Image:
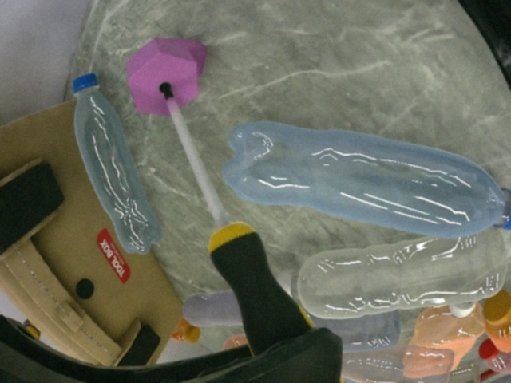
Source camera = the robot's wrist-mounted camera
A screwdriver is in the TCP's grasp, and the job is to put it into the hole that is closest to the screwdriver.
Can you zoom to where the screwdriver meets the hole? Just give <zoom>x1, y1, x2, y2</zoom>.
<zoom>120, 30, 220, 130</zoom>
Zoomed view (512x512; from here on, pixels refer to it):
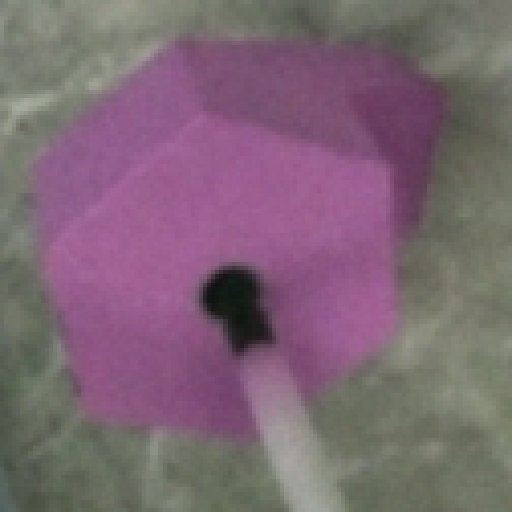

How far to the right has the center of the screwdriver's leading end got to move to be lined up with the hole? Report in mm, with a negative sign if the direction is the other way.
0

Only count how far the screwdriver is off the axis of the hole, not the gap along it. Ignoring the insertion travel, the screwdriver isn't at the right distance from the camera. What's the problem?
It's too far from the camera.

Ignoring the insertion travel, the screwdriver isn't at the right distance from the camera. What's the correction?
Bring it closer to the camera.

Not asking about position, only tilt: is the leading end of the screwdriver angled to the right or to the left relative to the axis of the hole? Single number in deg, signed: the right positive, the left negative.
0

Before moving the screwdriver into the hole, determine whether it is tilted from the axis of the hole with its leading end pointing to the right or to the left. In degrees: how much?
0 deg

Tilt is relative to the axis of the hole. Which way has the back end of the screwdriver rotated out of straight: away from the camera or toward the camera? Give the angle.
Away from the camera, 5°

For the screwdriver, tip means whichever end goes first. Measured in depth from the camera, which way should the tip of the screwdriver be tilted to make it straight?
Away from the camera

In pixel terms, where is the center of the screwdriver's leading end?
x=238, y=305

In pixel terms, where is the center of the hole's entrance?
x=231, y=294

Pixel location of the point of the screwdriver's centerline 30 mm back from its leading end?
x=298, y=460

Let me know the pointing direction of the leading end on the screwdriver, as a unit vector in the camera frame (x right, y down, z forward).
[-0.45, -0.82, 0.35]

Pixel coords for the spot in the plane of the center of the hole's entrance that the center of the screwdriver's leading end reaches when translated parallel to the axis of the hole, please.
x=238, y=304
